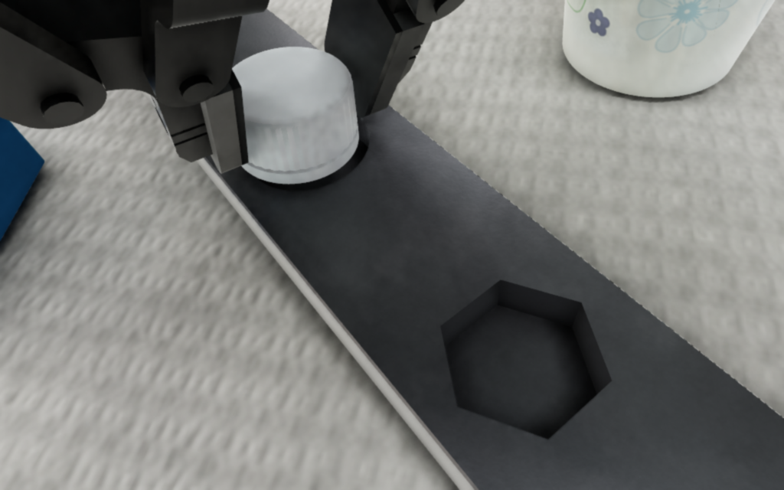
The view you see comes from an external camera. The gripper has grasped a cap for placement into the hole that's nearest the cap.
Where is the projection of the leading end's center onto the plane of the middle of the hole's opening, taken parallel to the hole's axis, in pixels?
(298, 145)
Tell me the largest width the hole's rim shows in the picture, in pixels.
126 px
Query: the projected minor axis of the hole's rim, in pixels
85 px
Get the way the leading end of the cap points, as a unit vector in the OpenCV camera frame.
[0.02, 0.62, 0.79]
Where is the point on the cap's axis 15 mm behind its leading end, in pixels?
(287, 92)
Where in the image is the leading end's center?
(297, 140)
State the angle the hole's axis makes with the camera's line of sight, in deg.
48 degrees
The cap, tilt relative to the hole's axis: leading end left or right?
left
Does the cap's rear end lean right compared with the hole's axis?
yes
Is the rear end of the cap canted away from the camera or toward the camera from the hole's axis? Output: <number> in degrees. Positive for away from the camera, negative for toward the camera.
1
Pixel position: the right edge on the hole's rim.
(367, 125)
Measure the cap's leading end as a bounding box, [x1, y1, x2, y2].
[235, 102, 358, 184]
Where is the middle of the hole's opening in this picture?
(307, 143)
